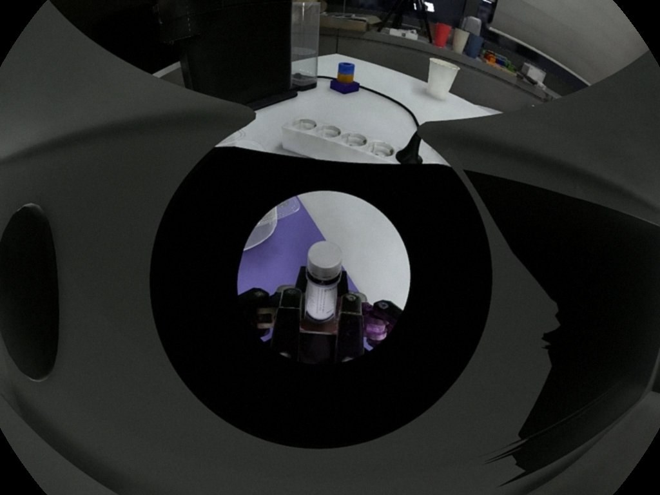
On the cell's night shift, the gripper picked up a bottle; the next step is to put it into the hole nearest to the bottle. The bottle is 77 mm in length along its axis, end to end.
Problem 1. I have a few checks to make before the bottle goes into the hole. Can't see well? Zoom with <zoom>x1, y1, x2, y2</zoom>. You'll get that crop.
<zoom>270, 240, 380, 350</zoom>
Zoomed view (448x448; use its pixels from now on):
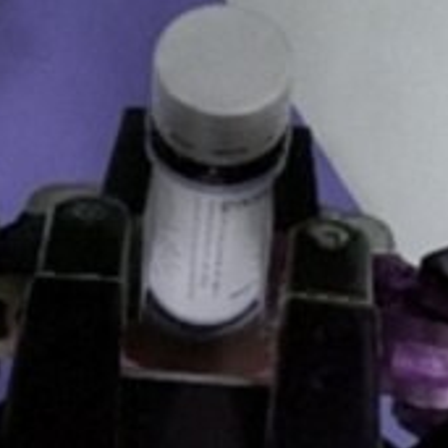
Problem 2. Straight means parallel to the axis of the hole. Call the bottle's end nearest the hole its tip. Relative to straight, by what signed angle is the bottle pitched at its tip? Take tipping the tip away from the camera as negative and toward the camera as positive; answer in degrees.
+4°
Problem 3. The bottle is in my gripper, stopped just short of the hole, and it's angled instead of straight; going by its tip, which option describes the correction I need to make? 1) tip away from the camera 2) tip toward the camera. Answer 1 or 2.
1
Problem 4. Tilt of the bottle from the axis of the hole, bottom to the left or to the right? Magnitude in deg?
0°
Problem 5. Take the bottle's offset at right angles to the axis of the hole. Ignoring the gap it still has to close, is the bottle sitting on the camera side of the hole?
Yes
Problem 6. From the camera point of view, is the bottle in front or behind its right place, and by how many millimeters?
In front, 3 mm
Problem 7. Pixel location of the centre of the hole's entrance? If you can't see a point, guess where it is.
(204, 270)
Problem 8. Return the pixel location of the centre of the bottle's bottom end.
(204, 280)
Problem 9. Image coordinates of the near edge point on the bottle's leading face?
(199, 331)
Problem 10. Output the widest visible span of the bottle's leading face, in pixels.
111 px
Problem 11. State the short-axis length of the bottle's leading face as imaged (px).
99 px
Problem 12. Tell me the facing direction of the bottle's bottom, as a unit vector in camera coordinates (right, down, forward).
[-0.07, 0.63, 0.77]
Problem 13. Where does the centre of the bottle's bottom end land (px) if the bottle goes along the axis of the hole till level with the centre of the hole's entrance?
(203, 285)
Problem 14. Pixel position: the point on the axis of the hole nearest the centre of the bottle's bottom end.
(205, 266)
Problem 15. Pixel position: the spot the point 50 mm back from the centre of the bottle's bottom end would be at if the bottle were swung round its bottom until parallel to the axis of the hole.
(214, 170)
